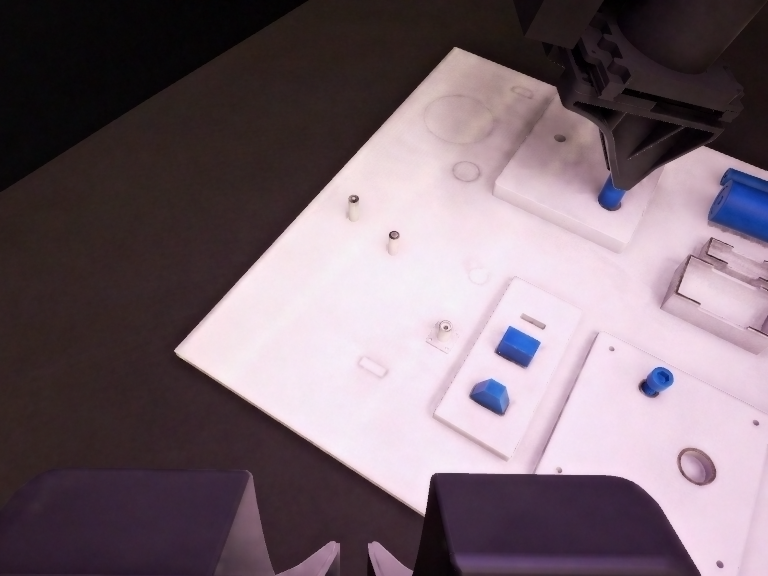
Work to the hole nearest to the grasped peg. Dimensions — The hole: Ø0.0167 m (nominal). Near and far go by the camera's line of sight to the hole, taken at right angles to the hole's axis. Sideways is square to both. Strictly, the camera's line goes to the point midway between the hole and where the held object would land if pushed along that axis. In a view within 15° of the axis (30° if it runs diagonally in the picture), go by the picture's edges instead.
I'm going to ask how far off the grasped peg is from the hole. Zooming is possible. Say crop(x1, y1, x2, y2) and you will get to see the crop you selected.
crop(550, 150, 650, 250)
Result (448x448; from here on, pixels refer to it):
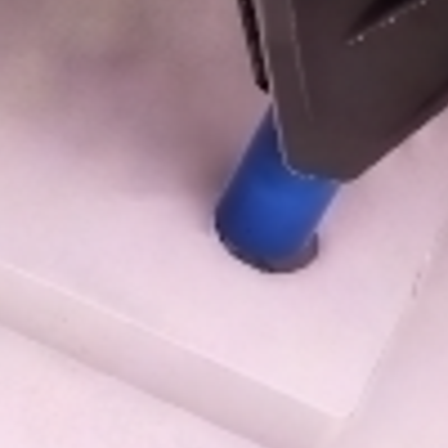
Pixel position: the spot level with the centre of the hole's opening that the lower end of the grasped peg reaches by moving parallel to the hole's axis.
(257, 231)
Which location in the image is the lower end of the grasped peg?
(261, 224)
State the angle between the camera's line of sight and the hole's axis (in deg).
47°
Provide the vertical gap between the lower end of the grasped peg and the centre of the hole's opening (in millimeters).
1.8 mm
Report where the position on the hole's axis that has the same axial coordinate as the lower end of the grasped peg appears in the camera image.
(271, 226)
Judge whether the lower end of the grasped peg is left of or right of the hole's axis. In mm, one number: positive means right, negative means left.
-1.6
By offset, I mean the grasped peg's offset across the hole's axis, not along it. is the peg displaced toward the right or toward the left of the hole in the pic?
toward the left
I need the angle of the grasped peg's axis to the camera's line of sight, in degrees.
47°
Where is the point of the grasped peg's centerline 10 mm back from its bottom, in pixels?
(285, 182)
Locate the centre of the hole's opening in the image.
(267, 233)
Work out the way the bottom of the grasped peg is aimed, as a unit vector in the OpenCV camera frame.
[-0.04, 0.54, 0.84]
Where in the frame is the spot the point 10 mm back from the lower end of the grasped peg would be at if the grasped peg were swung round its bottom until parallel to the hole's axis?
(284, 183)
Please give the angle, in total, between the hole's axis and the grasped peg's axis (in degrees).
0°
